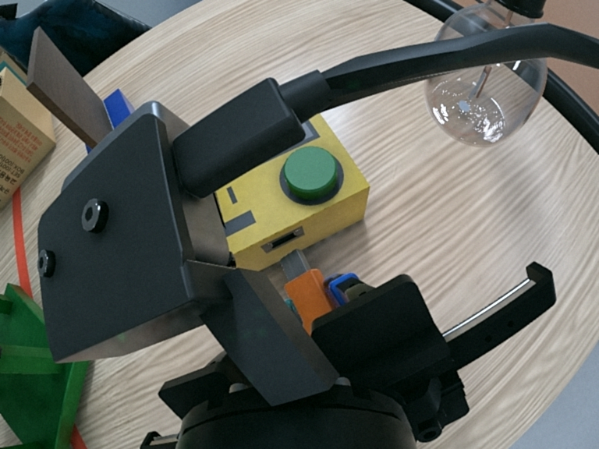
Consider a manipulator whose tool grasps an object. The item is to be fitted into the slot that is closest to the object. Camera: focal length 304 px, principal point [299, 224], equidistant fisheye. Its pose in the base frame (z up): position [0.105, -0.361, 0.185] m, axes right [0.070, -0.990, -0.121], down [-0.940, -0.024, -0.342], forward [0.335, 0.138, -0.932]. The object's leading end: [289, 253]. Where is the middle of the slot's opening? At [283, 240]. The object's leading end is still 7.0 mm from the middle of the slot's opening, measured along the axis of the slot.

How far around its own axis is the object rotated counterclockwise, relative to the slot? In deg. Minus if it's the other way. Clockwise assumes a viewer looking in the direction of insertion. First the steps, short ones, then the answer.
Across its leading end, its midline runs from [281, 259] to [298, 248]
Matched to the slot, that would run from [279, 258] to [300, 248]
So it's rolled about 27° counterclockwise
Final answer: 27
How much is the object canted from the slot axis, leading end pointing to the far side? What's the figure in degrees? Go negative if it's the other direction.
-2
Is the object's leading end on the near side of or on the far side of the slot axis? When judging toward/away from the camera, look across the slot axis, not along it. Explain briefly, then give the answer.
Leading end at [289, 253], slot at [283, 240]
Gap along the axis ≈ 7.0 mm
Pushed straight in, it lands at [284, 242]
Its miss has a component of 2.6 px to the far side
Scale that way ≈ 0.62 px/mm
Offset = 2.6 / 0.62 = 4.2 mm
Final answer: far side
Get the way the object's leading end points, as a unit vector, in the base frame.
[0.87, 0.49, 0.03]
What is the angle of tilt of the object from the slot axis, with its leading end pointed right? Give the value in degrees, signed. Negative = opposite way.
1
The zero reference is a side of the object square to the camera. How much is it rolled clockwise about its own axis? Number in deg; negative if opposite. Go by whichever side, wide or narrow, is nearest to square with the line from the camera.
-28
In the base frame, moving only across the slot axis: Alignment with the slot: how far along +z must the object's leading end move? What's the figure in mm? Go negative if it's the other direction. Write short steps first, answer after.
Move right ≈ 0.2 mm, along [0.50, -0.87, -0.02]
Move to the far side ≈ -4.2 mm, along [-0.01, 0.02, -1.00]
z: 0.2 × -0.02 + -4.2 × -1.0 = 4.2 mm
Final answer: 4.2
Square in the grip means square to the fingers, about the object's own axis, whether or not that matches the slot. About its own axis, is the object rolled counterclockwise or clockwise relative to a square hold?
counterclockwise
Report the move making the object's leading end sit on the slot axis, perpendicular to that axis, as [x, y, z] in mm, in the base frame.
[0.1, -0.2, 4.2]
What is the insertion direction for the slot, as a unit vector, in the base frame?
[0.87, 0.50, 0.00]
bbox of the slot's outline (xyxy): [269, 231, 296, 248]
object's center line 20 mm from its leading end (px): [305, 286]
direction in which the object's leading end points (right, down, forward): [-0.42, -0.84, 0.33]
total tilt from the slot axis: 2°
